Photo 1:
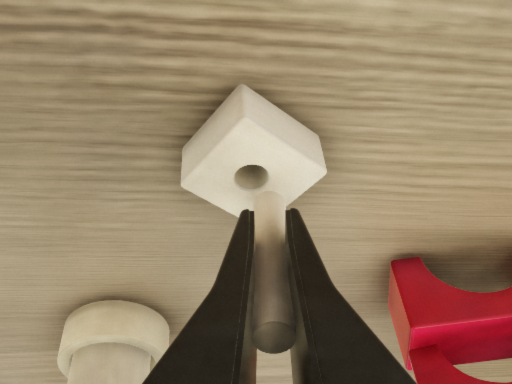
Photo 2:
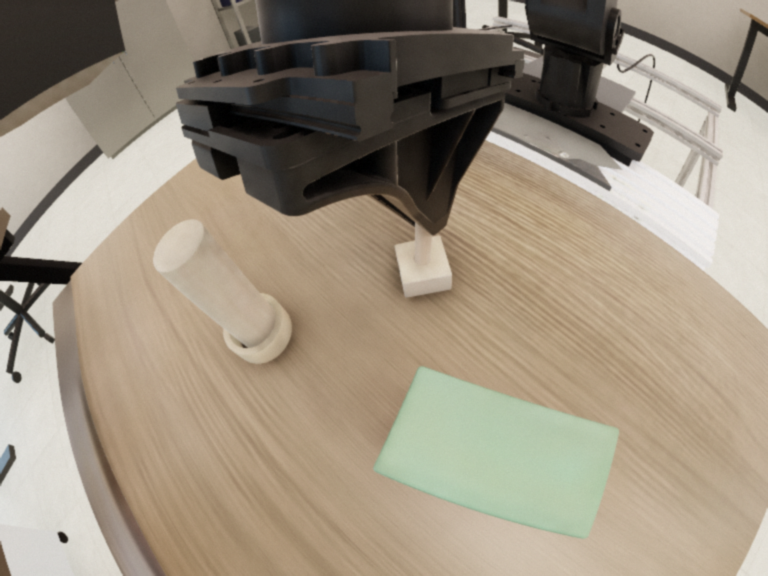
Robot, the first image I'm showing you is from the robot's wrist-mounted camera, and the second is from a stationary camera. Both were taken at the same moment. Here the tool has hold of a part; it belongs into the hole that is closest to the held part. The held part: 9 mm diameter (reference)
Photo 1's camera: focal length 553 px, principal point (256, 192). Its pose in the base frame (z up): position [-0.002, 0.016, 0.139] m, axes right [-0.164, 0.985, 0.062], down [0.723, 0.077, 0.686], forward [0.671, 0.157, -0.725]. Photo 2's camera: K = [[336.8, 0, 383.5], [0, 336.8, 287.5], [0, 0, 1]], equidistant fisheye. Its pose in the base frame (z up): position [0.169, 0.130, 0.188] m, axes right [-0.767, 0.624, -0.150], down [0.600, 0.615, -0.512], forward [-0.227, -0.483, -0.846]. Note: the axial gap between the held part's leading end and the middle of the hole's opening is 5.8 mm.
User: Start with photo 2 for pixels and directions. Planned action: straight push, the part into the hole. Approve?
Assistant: No. Swing the part's rear end 6 deg left and 11 deg closer to the camera, pivoting on its leading end. Shift the part 6 mm farther from the camera. Then push it straight in.
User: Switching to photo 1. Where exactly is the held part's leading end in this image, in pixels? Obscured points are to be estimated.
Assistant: (268, 204)
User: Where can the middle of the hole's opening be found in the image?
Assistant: (251, 179)
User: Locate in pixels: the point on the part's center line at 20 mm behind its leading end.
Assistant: (270, 249)
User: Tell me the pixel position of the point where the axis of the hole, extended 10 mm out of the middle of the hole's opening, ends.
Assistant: (253, 204)
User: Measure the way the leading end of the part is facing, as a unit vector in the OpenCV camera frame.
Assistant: [0.00, -0.52, 0.85]
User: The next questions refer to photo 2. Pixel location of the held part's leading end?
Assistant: (422, 260)
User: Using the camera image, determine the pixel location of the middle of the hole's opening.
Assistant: (421, 257)
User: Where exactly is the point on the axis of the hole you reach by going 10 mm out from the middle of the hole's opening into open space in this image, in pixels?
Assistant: (420, 247)
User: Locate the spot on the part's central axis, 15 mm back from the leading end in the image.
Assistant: (423, 239)
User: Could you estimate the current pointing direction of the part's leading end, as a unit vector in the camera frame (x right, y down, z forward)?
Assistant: [0.05, 0.68, 0.74]
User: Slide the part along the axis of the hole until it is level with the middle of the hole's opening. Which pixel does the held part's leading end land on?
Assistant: (423, 266)
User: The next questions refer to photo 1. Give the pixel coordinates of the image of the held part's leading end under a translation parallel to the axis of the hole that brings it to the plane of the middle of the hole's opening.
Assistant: (267, 189)
